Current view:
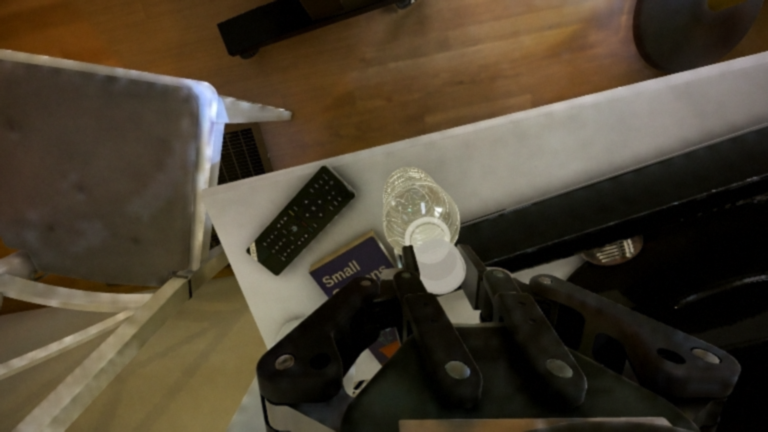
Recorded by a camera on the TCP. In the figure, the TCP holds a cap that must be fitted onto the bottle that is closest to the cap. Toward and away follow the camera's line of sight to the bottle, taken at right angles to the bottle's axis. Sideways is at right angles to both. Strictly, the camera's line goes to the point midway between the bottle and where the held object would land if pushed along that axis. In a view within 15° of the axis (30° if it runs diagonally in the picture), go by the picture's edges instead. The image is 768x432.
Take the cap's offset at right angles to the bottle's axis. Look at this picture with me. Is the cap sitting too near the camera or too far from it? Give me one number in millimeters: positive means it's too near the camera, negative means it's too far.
-2.2 mm

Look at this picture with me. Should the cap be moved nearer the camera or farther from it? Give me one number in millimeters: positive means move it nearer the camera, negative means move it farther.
+2.2 mm

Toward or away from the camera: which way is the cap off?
Away from the camera
